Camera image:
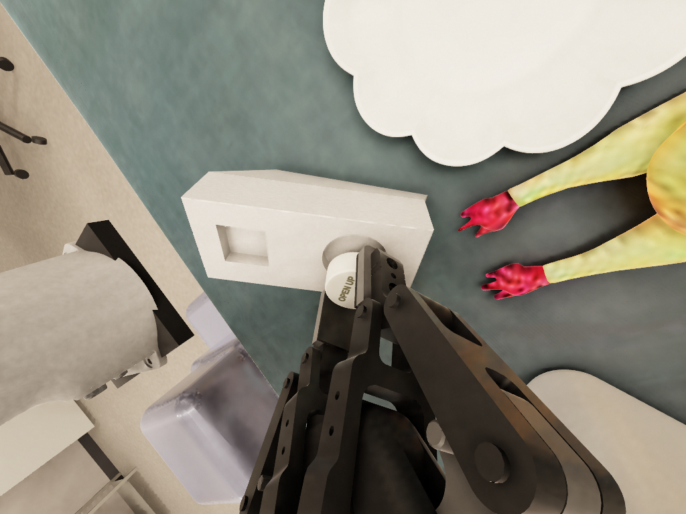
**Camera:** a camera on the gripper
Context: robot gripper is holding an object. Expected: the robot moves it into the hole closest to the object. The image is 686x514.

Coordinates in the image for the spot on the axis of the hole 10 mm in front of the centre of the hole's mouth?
[354, 273]
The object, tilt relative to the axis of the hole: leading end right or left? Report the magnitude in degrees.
1° right
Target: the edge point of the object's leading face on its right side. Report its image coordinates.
[383, 275]
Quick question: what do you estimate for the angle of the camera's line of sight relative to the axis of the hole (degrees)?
42
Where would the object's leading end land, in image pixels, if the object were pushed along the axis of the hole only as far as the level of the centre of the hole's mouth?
[355, 269]
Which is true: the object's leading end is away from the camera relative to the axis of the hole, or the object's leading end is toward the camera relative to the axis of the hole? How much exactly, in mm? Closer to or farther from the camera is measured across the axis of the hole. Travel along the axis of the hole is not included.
6 mm away
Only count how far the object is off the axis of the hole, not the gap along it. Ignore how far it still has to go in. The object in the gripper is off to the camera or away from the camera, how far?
Away from the camera, 6 mm.
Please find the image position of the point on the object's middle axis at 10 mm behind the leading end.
[354, 286]
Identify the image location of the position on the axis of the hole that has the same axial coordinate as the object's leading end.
[354, 265]
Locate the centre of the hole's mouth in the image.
[354, 260]
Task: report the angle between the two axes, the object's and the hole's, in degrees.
1
